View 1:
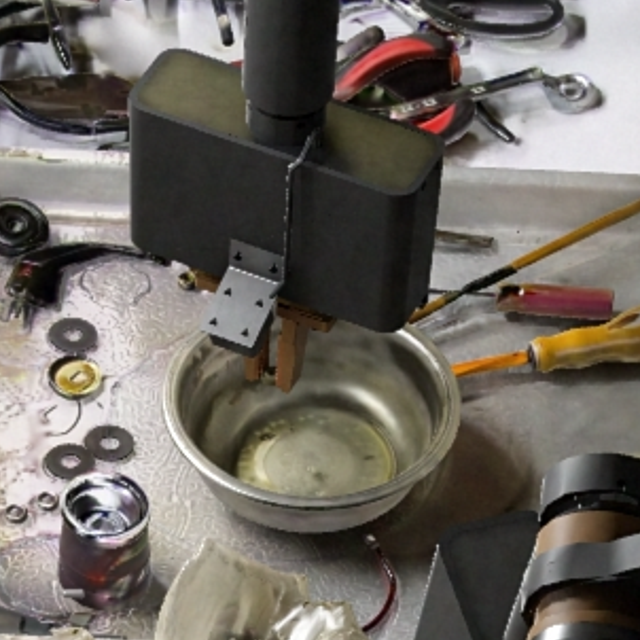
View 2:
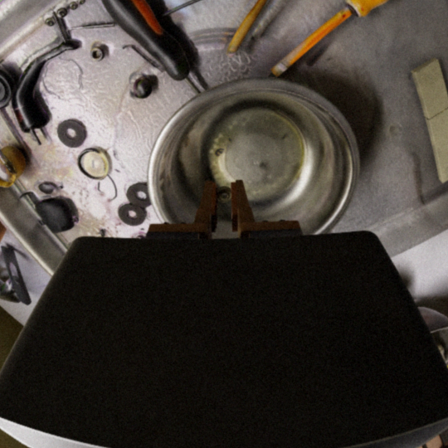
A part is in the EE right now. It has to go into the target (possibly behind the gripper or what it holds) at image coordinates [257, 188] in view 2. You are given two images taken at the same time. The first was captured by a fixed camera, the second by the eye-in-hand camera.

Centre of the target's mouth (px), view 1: (311, 397)
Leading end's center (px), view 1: (271, 379)
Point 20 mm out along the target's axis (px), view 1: (313, 367)
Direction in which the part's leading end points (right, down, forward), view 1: [-0.04, 0.71, 0.70]
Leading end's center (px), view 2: (224, 192)
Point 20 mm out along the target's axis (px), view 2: (260, 206)
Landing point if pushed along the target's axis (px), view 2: (224, 190)
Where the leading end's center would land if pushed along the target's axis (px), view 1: (271, 383)
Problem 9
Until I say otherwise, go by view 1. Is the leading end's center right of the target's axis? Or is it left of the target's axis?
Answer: Left
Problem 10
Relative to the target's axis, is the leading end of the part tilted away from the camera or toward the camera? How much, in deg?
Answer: Hard to tell from this view: probably between 13 degrees toward and 15 degrees away. I'd look again from closer, or from another side.
